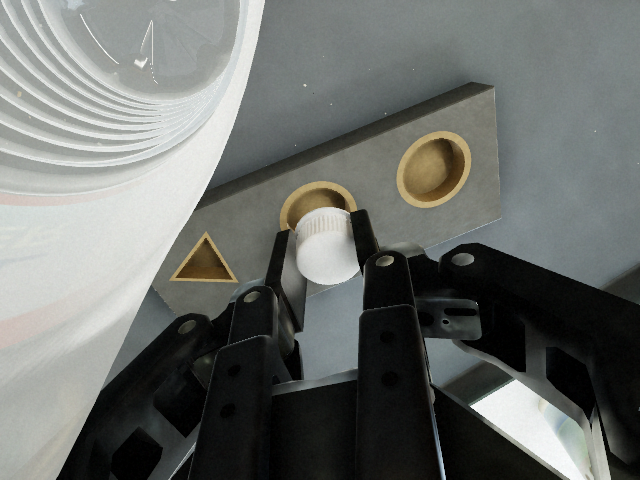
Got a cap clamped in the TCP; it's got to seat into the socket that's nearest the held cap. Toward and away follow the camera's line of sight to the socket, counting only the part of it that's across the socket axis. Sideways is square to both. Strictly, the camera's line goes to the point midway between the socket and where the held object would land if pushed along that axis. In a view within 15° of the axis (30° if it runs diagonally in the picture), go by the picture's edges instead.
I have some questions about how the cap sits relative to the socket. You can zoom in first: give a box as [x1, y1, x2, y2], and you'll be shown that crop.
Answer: [250, 140, 390, 280]
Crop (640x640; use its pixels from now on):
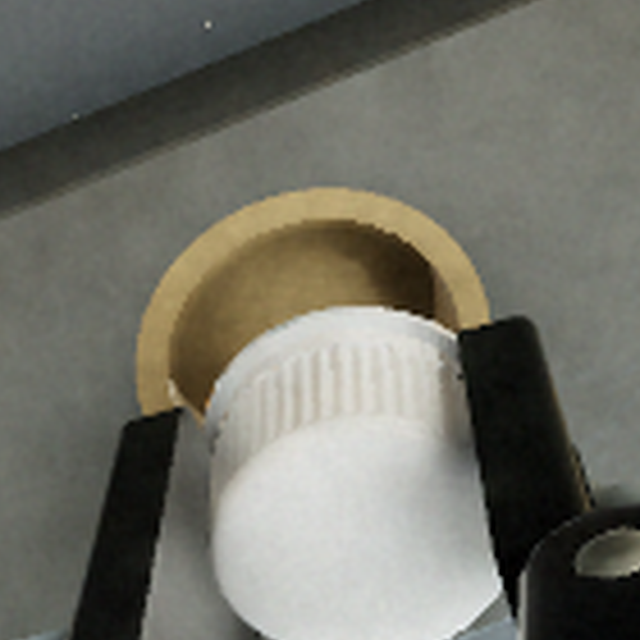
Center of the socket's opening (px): (316, 360)
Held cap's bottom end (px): (355, 436)
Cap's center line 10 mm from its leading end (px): (360, 504)
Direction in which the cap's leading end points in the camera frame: [-0.03, -0.59, 0.81]
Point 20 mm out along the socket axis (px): (359, 460)
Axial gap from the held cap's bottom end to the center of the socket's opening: 18.3 mm
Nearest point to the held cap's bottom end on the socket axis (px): (355, 450)
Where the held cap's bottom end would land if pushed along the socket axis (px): (315, 346)

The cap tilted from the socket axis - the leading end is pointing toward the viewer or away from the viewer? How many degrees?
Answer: 2 degrees toward

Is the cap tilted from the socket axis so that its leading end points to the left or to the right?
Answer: Right

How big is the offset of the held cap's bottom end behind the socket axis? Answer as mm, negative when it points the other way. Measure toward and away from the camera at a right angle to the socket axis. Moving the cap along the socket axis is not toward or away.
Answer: -1.4

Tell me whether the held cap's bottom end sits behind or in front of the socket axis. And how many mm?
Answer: 1.4 mm in front
